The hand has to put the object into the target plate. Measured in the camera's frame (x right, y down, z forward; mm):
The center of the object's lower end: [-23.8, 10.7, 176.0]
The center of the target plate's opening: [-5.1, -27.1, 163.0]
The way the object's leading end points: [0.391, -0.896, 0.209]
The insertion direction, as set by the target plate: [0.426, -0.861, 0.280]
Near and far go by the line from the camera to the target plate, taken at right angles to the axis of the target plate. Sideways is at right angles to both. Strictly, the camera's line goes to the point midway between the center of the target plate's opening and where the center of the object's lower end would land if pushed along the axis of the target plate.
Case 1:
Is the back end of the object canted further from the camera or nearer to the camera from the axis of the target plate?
further
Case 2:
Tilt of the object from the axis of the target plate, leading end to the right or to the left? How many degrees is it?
3° left
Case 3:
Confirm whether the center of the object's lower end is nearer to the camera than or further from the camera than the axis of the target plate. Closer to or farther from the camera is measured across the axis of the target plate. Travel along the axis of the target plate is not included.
further
